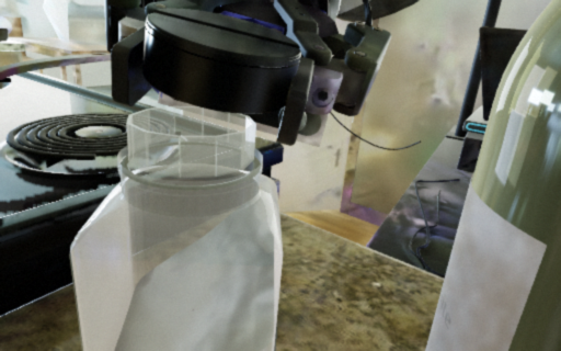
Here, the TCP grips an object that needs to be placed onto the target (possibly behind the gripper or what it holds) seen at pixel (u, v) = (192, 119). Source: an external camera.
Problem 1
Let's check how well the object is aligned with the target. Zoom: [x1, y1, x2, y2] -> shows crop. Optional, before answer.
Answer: [60, 0, 370, 310]
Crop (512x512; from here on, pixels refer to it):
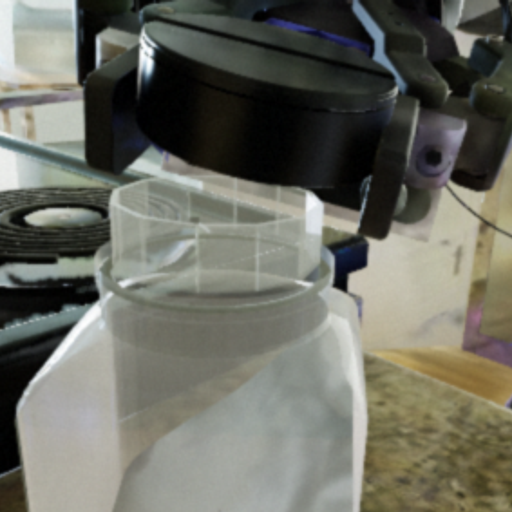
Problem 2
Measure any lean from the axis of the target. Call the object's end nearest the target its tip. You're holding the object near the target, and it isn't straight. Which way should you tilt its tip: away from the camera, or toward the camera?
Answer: toward
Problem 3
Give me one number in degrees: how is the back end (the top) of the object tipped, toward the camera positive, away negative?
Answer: +11°
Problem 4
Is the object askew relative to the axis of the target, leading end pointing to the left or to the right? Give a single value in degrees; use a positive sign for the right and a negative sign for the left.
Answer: -7
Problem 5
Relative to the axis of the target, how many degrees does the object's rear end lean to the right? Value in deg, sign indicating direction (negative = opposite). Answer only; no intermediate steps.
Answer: 7
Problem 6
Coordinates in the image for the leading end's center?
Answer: (262,136)
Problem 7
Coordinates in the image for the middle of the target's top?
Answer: (218,197)
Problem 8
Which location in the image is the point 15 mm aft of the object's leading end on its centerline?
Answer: (272,70)
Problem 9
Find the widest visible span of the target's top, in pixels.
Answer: 214 px
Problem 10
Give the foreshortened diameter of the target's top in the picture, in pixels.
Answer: 51 px
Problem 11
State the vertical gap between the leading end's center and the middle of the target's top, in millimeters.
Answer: 15 mm
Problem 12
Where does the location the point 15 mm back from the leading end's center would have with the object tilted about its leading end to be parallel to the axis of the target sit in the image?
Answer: (263,67)
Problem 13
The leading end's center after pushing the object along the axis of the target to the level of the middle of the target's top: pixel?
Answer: (260,198)
